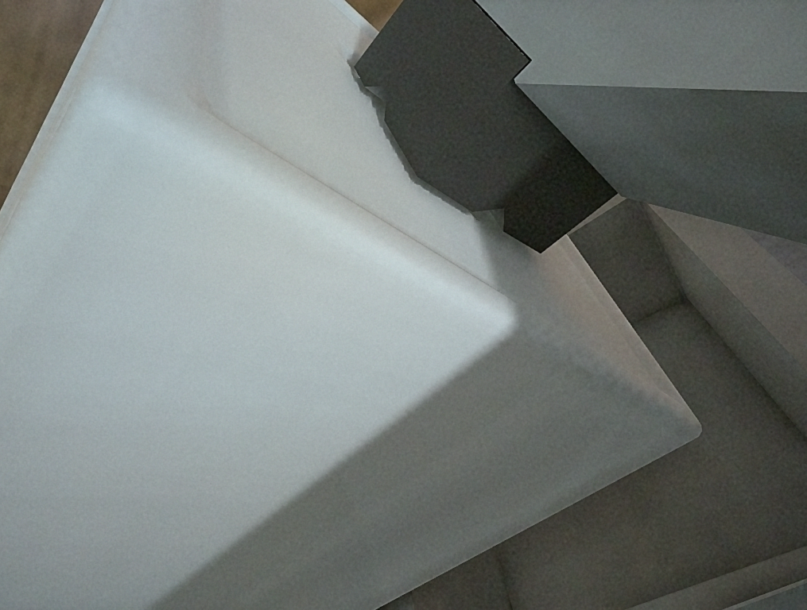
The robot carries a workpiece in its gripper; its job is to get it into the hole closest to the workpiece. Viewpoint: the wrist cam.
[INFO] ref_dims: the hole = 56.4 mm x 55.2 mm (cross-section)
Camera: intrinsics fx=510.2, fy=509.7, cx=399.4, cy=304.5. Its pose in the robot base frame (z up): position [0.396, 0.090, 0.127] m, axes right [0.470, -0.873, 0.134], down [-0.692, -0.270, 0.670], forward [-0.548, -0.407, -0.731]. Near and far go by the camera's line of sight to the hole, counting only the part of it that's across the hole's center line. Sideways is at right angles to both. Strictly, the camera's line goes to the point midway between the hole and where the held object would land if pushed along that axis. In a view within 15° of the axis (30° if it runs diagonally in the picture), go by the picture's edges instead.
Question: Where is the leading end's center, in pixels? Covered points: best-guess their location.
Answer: [438, 369]

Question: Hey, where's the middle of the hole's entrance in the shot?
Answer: [546, 400]

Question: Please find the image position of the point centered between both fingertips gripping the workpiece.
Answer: [257, 261]

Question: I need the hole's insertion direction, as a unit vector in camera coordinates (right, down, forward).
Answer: [0.60, 0.53, 0.60]

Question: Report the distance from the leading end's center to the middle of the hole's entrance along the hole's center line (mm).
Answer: 11.4 mm

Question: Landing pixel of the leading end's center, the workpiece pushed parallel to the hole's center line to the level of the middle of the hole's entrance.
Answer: [477, 401]

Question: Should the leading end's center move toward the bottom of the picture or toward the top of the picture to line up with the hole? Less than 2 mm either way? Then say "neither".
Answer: Up

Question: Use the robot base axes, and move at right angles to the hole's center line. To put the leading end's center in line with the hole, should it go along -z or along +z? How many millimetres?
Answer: +z, 5.5 mm

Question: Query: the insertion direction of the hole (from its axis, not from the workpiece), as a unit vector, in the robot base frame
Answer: [-0.42, -0.91, 0.00]

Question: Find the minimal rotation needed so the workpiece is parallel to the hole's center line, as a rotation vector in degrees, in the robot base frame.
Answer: [-7, 3, -10]

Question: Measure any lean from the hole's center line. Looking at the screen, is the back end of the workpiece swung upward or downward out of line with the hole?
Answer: downward

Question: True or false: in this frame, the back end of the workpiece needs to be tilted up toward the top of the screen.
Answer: True

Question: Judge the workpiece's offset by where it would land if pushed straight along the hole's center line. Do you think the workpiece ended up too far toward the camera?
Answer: No

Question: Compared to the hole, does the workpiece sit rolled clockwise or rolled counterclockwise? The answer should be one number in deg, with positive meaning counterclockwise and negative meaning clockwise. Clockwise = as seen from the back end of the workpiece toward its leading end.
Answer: +0.3
